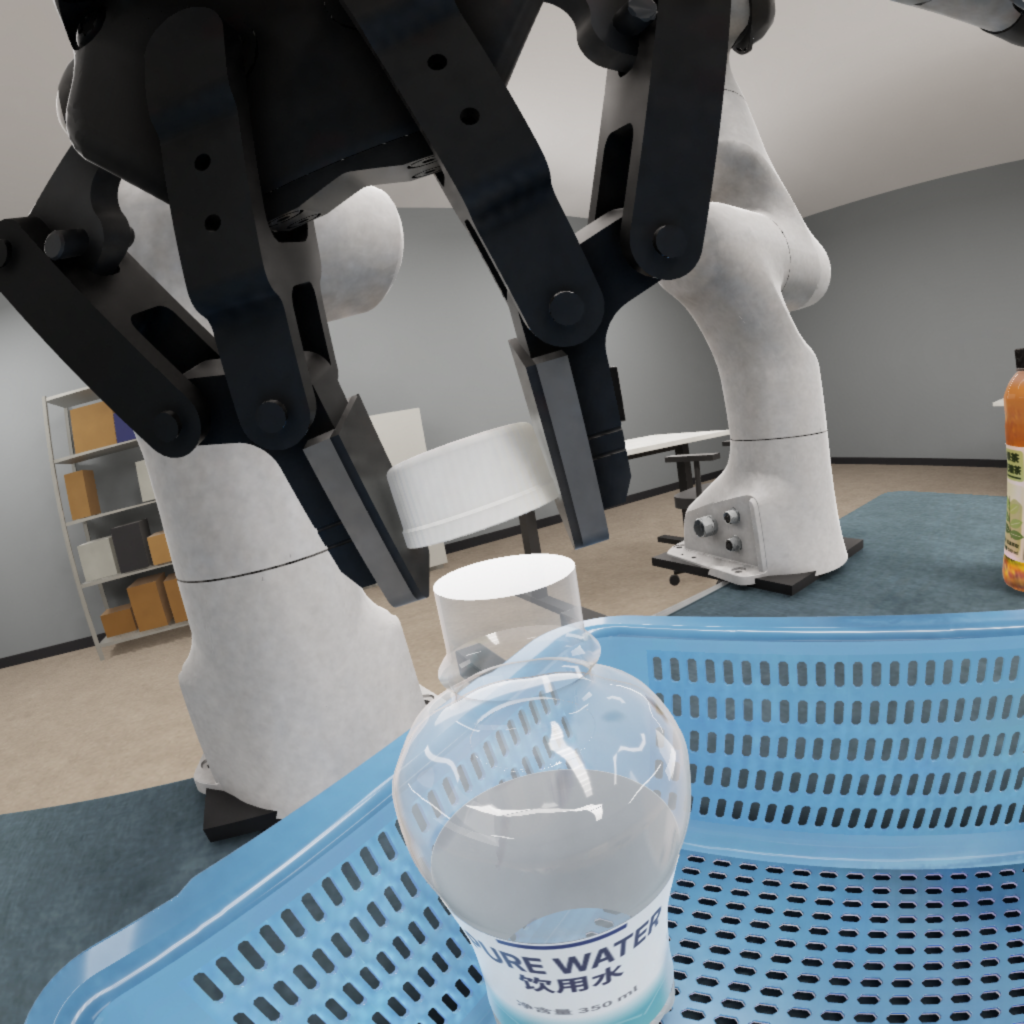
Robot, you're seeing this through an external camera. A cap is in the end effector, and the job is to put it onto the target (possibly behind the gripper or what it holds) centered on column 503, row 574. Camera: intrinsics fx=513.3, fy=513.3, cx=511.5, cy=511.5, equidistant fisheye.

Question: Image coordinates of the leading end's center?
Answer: [483, 520]

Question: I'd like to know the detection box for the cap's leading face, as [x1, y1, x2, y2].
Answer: [407, 494, 560, 549]

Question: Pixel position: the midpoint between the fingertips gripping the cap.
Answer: [486, 524]

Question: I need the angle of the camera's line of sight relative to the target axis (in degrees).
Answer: 74°

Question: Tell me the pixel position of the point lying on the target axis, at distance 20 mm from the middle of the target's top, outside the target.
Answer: [483, 459]

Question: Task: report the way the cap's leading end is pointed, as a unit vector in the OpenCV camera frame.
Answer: [0.32, 0.94, 0.10]

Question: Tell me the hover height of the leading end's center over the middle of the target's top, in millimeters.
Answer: 8.2 mm

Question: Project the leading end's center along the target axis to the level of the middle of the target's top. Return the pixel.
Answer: [490, 561]

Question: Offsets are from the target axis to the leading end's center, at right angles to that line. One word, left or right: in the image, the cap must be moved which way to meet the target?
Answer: right

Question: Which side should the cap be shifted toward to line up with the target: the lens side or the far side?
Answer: the lens side

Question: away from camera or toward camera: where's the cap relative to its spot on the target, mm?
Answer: away from camera, 10.4 mm

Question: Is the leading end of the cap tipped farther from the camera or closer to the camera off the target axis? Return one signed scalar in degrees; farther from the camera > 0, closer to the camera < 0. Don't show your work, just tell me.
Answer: -4

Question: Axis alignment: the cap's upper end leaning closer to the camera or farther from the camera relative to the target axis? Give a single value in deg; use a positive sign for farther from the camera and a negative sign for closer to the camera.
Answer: 4

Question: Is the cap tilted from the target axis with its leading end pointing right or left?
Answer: Right

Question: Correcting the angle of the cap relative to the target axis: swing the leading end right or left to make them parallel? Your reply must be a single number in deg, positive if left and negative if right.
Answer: 9

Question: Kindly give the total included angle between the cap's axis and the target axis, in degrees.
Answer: 10°
